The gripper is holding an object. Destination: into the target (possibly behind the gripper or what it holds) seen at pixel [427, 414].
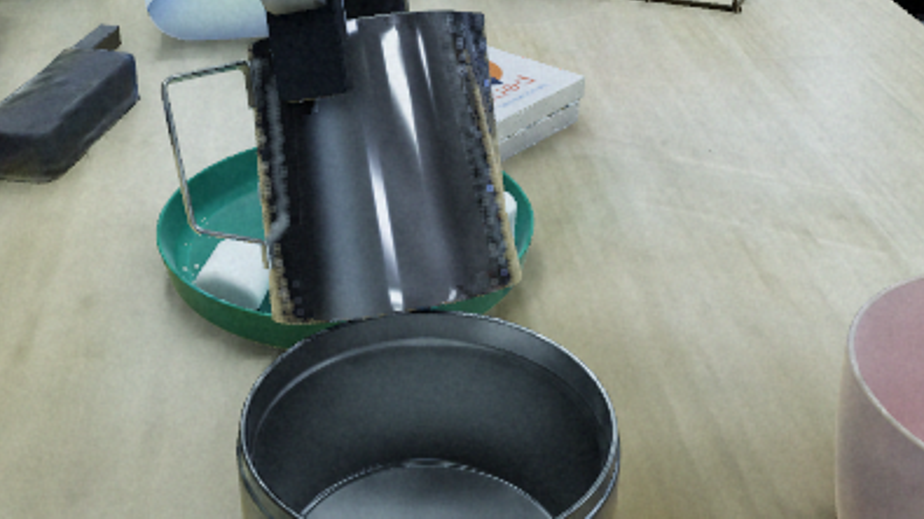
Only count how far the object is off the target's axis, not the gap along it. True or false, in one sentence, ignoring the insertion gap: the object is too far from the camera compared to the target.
True, it is too far from the camera.
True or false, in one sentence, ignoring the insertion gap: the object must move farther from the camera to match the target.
False, it must not move farther from the camera.
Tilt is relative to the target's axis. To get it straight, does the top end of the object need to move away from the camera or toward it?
Toward
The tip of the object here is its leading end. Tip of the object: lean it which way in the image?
Left
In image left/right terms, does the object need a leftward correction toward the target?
No
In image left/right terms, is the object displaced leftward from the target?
Yes
